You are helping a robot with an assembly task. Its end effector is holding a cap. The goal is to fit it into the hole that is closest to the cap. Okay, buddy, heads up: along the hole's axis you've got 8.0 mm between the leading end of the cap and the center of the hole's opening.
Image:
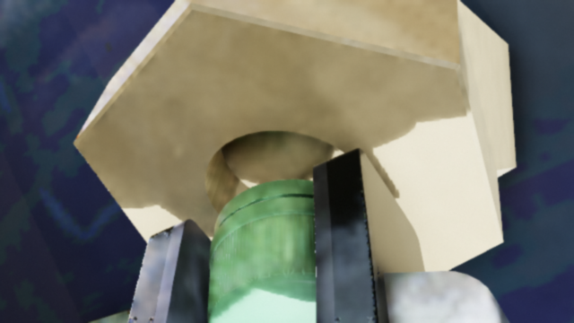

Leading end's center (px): (291,232)
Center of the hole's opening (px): (287,195)
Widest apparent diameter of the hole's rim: 168 px
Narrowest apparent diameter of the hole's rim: 115 px
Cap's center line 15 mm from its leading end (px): (293,309)
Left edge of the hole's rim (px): (205,177)
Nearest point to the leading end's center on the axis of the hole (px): (279,230)
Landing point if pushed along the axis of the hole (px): (298,197)
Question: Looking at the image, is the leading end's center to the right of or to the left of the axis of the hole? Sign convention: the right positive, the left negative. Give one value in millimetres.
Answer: 2
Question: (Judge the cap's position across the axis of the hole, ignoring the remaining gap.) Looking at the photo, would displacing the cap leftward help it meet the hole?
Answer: Yes
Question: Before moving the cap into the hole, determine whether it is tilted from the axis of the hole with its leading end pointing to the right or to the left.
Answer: Left
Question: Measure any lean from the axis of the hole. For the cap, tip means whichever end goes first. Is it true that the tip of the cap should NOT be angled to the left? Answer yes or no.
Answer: yes
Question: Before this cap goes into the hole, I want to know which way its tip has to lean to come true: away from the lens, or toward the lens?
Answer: Toward the lens
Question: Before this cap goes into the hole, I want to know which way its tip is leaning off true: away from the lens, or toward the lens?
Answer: Away from the lens
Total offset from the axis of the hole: 2 mm
